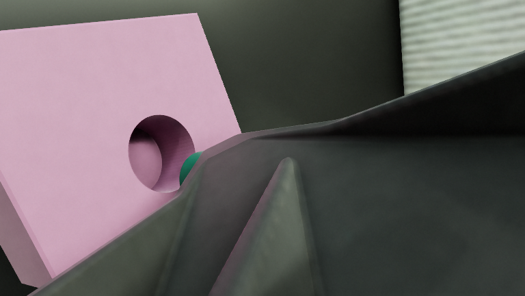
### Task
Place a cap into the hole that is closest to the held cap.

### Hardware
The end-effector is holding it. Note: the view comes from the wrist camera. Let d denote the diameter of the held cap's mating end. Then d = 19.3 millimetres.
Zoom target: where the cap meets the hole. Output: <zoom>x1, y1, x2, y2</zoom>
<zoom>80, 90, 260, 270</zoom>
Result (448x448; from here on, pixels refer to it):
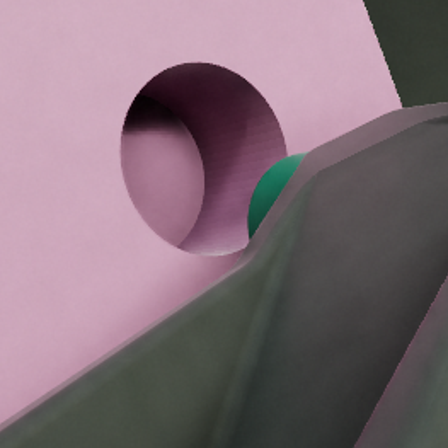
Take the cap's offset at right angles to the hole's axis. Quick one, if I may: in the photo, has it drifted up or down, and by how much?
Down, 10 mm
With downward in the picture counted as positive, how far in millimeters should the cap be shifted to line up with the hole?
-10 mm
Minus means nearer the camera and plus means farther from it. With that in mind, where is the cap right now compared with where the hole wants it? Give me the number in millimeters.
+10 mm
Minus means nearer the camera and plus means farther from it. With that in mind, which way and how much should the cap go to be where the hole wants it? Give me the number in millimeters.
-10 mm
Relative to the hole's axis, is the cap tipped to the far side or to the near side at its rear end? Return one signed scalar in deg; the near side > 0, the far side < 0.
6
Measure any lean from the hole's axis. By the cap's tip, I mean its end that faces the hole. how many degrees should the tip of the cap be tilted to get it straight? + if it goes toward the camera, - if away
+6°
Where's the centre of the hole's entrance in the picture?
(211, 157)
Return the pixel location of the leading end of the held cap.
(304, 221)
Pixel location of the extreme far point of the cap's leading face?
(357, 209)
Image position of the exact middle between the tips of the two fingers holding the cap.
(403, 205)
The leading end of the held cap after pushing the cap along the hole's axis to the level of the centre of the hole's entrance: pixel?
(292, 223)
